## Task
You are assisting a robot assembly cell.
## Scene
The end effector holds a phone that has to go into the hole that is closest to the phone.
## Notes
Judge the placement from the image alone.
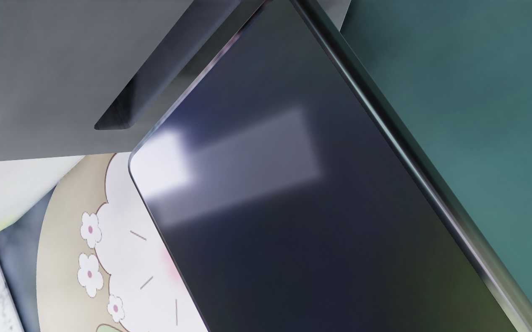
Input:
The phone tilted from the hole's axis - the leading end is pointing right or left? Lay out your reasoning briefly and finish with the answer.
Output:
Leading end at [202, 82]
50 mm back along its center line: [302, 253]
If it were straight, that would be at [293, 258]
The difference has a component of 9.9 px right
At about 4.38 px/mm, that's 9.9 / 4.38 = 2.3 mm
Its rear end leans asin(2.3 / 50) = 3° that way, so its leading end points left
Answer: left

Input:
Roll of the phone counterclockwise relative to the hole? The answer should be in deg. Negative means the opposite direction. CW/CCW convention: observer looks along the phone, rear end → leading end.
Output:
-2

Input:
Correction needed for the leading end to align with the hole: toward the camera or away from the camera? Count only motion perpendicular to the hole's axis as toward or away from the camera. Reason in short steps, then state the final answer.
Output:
Leading end at [202, 82], hole at [175, 52]
Gap along the axis ≈ 13.6 mm
Pushed straight in, it lands at [180, 40]
Its miss has a component of 8.0 px toward the camera
Scale that way ≈ 2.09 px/mm
Offset = 8.0 / 2.09 = 3.8 mm
Answer: away

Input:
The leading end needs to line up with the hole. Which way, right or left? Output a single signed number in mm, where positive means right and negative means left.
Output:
-2.5

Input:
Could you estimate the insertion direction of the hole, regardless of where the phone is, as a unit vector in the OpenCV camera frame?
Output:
[-0.45, -0.85, 0.26]

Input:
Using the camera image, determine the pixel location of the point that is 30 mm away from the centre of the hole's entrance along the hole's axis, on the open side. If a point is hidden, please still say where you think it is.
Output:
[223, 145]
